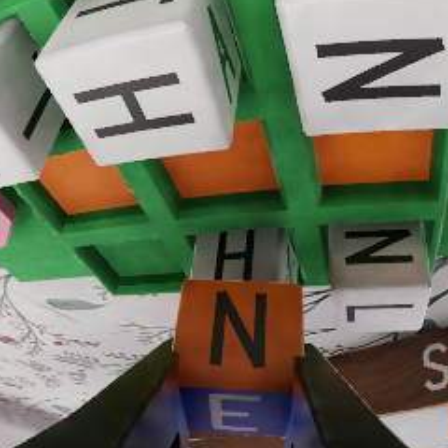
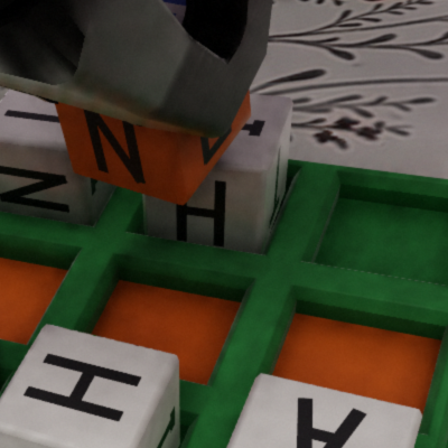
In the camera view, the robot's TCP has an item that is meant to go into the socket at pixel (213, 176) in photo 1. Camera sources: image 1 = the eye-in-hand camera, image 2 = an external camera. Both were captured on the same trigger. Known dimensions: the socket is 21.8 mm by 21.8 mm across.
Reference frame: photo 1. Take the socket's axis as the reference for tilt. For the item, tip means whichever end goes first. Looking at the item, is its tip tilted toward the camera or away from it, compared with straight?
away
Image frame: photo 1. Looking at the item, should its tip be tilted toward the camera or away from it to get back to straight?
toward
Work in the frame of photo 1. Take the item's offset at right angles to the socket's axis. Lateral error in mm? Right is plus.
8.0 mm
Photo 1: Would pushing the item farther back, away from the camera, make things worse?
Yes
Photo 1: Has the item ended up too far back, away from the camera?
Yes
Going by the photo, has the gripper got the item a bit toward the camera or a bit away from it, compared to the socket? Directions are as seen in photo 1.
A bit away from the camera, 11.6 mm.
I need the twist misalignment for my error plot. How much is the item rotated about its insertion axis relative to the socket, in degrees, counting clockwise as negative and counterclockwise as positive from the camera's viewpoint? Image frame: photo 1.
-13°
